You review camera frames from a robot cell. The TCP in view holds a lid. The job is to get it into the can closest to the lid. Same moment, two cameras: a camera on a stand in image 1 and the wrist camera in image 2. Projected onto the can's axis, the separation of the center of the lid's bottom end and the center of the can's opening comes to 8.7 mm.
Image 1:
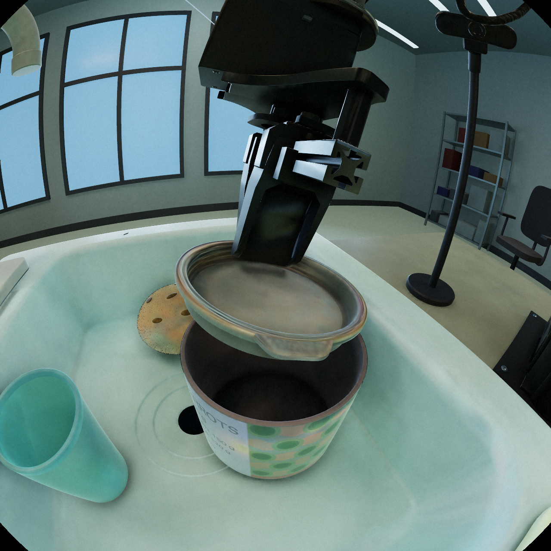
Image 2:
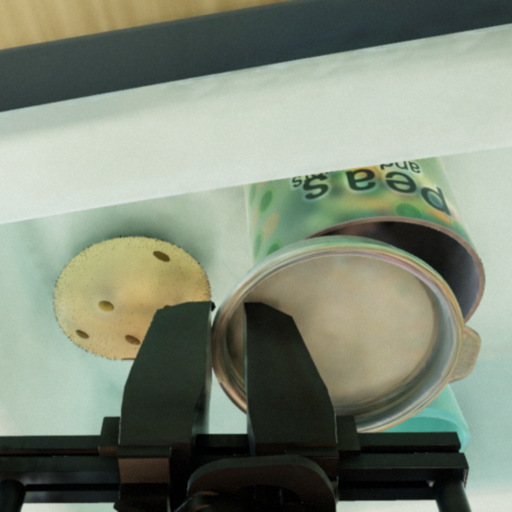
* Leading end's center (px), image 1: (269, 299)
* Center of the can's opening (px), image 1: (275, 341)
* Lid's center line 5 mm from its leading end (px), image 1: (272, 287)
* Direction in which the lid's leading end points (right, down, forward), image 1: [-0.25, 0.88, 0.41]
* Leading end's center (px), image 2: (332, 327)
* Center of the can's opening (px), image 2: (369, 300)
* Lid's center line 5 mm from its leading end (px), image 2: (334, 339)
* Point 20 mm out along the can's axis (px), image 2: (383, 360)
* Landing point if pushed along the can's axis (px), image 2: (327, 302)
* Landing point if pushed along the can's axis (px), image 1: (268, 319)
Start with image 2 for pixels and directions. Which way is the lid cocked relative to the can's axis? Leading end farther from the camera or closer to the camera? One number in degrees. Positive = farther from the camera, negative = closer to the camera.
12
